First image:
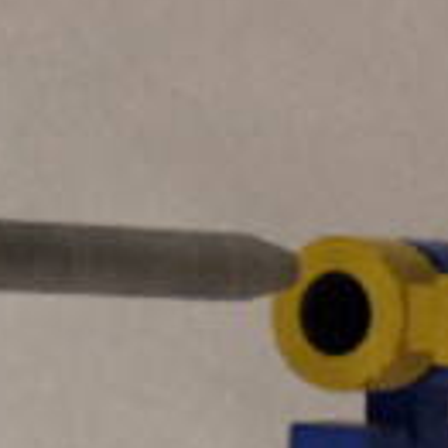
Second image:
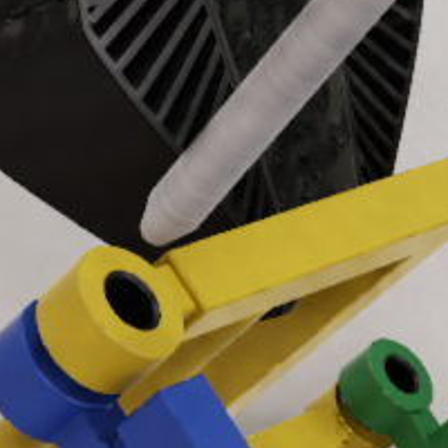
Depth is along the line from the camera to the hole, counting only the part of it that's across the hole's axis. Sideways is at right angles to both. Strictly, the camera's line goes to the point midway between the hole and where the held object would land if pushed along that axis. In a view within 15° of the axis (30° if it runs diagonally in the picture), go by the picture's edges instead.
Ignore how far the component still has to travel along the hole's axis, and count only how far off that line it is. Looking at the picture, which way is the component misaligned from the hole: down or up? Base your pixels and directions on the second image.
Up

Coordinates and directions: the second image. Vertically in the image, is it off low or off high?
High

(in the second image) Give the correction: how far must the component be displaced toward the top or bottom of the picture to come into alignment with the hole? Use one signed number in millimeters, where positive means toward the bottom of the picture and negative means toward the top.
+4 mm

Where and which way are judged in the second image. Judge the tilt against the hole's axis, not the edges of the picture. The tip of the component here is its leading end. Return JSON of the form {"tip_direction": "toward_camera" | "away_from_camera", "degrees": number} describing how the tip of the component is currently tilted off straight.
{"tip_direction": "away_from_camera", "degrees": 15}

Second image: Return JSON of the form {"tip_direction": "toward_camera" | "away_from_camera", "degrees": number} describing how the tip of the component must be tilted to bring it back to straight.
{"tip_direction": "toward_camera", "degrees": 15}
